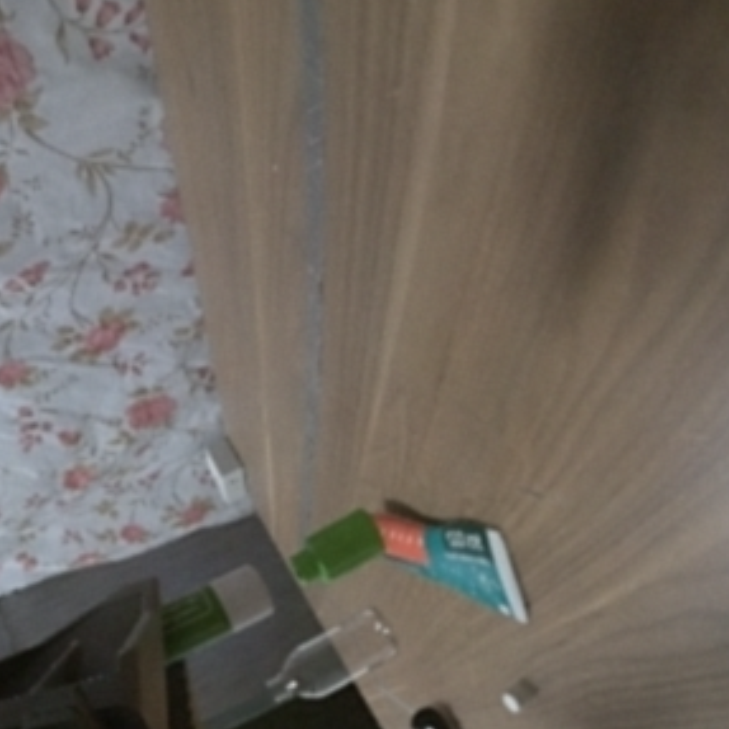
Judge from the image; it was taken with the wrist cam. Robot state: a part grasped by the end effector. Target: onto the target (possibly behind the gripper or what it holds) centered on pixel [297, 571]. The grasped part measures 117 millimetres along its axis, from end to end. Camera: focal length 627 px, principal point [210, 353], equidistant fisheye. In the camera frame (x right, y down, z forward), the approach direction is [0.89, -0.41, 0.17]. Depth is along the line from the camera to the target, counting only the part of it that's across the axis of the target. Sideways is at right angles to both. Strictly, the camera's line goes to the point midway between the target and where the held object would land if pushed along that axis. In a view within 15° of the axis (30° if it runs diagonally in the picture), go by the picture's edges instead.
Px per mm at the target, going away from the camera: 0.4
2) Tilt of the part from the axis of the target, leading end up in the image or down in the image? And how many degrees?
0°
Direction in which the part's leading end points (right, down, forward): [0.89, -0.36, 0.27]
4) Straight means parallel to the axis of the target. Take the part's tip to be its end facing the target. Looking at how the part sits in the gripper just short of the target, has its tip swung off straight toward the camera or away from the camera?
Its tip has swung 6° away from the camera.
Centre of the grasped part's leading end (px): [260, 588]
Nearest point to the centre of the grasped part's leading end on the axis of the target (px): [261, 590]
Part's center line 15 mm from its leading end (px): [217, 609]
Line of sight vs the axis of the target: 82°
